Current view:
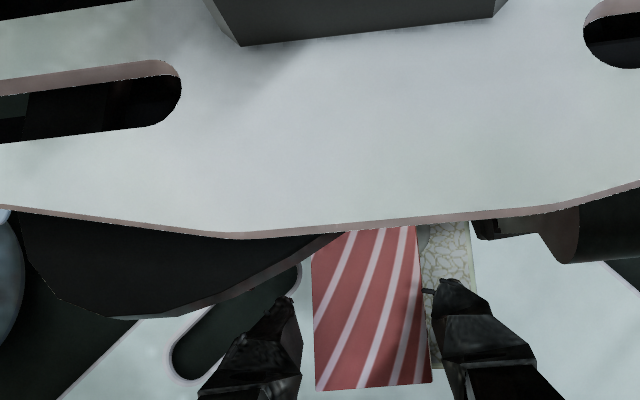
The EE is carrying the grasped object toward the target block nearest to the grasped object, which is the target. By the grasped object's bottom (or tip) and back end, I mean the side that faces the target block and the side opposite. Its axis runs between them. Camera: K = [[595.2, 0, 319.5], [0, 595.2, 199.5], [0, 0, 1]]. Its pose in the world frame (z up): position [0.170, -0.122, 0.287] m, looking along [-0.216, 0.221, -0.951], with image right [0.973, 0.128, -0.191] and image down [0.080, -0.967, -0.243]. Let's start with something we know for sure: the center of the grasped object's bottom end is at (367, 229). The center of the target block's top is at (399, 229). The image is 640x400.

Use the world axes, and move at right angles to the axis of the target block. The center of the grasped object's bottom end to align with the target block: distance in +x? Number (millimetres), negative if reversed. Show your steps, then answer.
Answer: Move right ≈ 7.4 mm, along [0.99, 0.13, 0.00]
Move down in the image ≈ -1.4 mm, along [0.13, -0.99, 0.00]
x: 7.4 × 0.99 + -1.4 × 0.13 = 7.1 mm
Answer: 7.1
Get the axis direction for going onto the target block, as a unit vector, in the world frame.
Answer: [0.00, 0.00, -1.00]
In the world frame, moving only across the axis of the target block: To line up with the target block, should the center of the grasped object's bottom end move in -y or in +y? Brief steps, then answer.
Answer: Move right ≈ 7.4 mm, along [0.99, 0.13, 0.00]
Move down in the image ≈ -1.4 mm, along [0.13, -0.99, 0.00]
y: 7.4 × 0.13 + -1.4 × -0.99 = 2.3 mm
Answer: +y
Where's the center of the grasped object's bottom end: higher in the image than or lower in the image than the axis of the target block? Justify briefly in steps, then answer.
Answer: Bottom at (367, 229), target block at (399, 229)
Gap along the axis ≈ 7.7 mm
Pushed straight on, it lands at (370, 235)
Its miss has a component of 5.1 px down in the image
Scale that way ≈ 3.78 px/mm
Offset = 5.1 / 3.78 = 1.3 mm
Answer: lower
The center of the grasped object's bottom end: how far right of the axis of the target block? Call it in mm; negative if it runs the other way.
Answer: -7.4
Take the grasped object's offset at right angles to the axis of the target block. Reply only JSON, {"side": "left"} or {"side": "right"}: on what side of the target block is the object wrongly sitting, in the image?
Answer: {"side": "left"}
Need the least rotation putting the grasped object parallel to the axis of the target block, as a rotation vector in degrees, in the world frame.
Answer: [5, 1, 0]
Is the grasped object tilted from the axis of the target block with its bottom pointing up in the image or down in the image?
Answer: down
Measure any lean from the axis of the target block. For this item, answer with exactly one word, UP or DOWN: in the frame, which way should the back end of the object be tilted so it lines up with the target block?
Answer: DOWN
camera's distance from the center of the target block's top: 15.6 cm
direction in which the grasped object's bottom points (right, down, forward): [0.20, 0.33, 0.92]
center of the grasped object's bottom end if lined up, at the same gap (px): (397, 223)
